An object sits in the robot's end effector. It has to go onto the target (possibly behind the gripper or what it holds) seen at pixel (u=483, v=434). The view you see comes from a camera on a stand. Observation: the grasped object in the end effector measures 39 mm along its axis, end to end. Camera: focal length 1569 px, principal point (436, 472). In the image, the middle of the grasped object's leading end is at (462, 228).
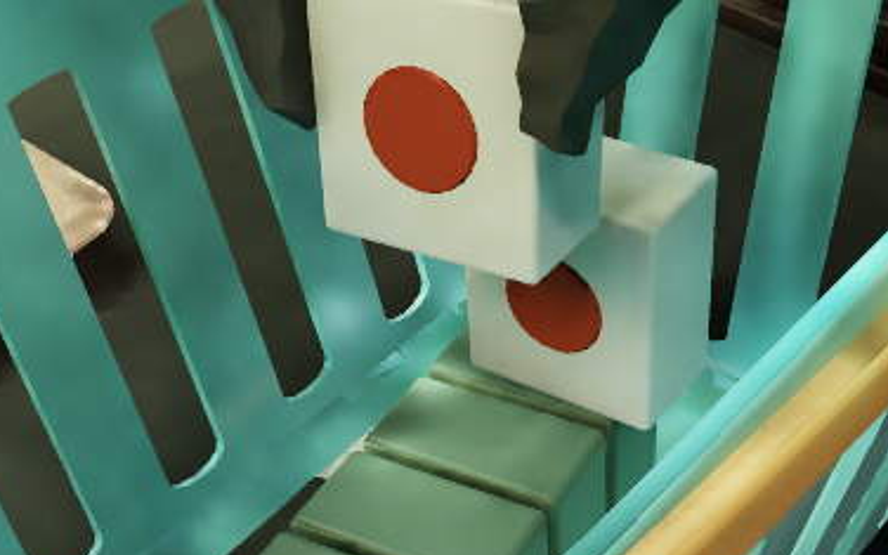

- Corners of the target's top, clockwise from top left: (419, 371), (609, 429), (554, 503), (358, 439)
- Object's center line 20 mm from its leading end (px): (458, 99)
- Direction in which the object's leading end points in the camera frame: [0.03, 0.79, 0.61]
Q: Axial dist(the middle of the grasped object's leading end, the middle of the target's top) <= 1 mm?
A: No
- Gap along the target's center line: 40.8 mm
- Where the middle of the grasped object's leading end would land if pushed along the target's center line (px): (476, 441)
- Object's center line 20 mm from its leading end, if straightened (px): (454, 104)
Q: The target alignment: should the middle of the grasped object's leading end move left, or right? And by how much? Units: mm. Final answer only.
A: 1.2 mm right
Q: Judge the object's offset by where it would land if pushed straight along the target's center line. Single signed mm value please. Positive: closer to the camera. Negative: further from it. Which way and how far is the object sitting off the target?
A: 1.7
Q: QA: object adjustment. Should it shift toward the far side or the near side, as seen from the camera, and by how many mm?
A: Far side, 1.7 mm
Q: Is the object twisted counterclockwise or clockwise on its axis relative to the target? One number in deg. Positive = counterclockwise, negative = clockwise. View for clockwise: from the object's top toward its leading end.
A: -1.2
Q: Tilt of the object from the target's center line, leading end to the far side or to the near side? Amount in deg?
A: 4.1 degrees to the near side
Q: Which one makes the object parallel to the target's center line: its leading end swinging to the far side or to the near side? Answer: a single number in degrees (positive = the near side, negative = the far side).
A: -4.1
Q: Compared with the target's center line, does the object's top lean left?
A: No
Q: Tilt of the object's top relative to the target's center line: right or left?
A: Right
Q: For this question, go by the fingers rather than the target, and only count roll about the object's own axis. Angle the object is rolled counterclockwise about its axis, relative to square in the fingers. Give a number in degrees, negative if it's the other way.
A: 0.1
